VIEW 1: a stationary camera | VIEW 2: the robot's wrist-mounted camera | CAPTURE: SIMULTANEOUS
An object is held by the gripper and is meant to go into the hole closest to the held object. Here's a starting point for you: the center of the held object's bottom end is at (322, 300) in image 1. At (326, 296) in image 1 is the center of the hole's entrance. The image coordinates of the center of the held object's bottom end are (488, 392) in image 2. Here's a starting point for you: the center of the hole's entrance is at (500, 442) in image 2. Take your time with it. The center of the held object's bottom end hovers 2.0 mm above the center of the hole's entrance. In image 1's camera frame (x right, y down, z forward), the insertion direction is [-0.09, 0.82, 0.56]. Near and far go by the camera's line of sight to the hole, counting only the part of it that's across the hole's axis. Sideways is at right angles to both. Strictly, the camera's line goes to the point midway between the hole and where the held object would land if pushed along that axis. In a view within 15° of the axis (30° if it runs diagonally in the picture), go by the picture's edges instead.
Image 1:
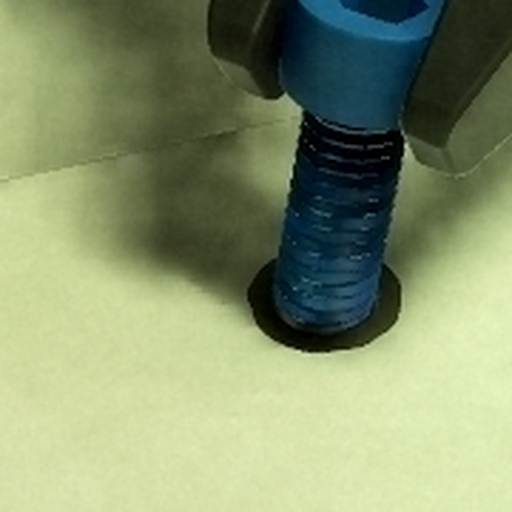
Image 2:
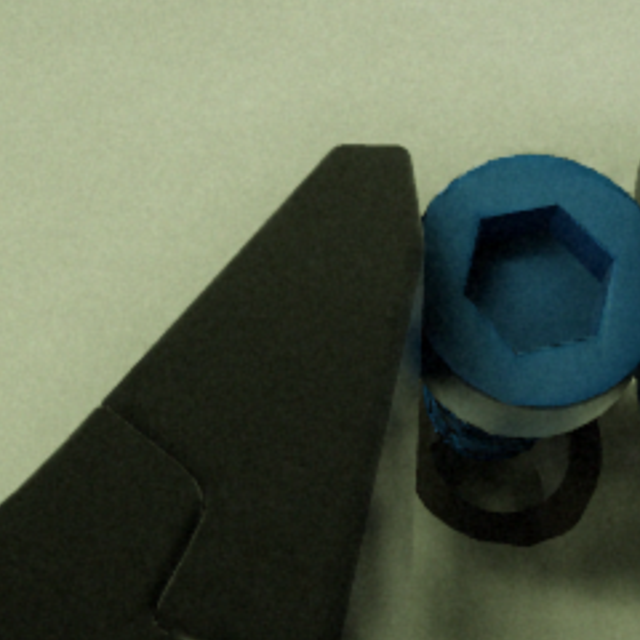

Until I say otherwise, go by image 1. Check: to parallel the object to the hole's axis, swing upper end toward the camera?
Yes
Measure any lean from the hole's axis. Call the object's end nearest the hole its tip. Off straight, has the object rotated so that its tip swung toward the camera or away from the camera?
Toward the camera
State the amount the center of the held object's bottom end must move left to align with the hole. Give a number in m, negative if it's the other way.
-0.0003
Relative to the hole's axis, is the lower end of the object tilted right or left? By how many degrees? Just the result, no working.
8° left
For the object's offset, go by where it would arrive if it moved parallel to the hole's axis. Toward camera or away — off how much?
2.6 mm toward the camera.
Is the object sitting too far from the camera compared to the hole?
No
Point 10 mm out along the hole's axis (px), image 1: (328, 203)
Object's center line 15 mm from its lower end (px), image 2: (512, 337)
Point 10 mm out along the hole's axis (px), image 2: (526, 382)
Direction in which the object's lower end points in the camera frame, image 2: [0.00, 0.41, 0.91]
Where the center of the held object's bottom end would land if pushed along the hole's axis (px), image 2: (484, 404)
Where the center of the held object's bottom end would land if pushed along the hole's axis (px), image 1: (322, 318)
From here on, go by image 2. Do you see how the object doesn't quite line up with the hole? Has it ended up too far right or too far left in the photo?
It's ended up too far left.
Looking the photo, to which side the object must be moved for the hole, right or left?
Right
